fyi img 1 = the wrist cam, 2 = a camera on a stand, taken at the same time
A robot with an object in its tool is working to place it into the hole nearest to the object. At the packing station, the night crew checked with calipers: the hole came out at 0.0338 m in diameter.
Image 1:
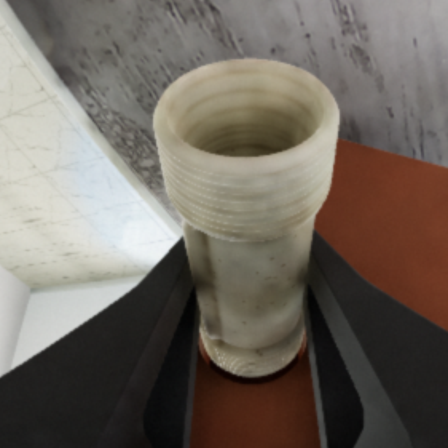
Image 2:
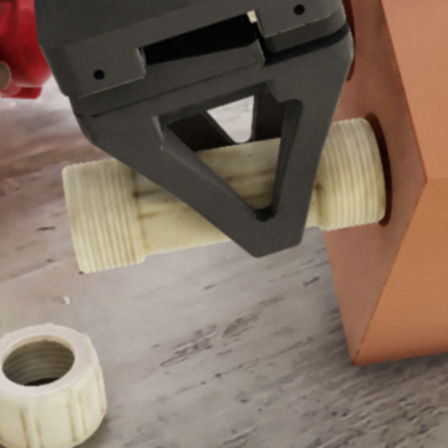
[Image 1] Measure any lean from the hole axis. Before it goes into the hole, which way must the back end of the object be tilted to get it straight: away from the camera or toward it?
The back end must be tilted 3.4° toward the camera.
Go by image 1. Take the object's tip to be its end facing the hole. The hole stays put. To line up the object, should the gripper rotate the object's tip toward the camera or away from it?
Rotate the tip 3.4° away from the camera.
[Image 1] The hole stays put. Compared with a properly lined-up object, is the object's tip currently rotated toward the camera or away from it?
The tip is rotated 3.4° toward the camera.
